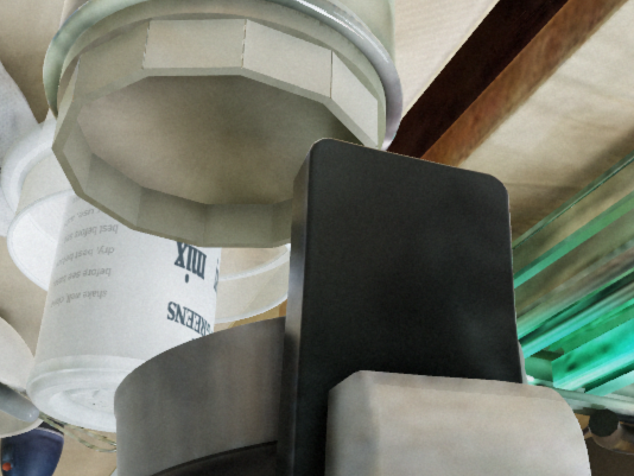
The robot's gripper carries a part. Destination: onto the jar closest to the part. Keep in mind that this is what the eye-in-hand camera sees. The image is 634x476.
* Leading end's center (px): [318, 388]
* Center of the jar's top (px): [218, 172]
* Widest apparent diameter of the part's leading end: 411 px
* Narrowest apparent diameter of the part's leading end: 128 px
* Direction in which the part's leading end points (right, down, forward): [-0.11, -0.89, 0.43]
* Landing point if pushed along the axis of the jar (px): [324, 193]
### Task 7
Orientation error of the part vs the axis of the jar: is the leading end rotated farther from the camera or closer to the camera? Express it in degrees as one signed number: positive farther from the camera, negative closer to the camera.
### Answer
-1
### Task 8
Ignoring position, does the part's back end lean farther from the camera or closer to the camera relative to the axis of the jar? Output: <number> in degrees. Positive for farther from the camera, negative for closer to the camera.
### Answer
+1
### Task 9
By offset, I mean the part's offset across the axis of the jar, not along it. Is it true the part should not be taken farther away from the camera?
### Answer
Yes
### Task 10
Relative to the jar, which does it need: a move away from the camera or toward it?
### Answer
toward
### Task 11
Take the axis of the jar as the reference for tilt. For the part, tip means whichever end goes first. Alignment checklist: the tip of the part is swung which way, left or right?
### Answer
left
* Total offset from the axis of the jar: 15.0 mm
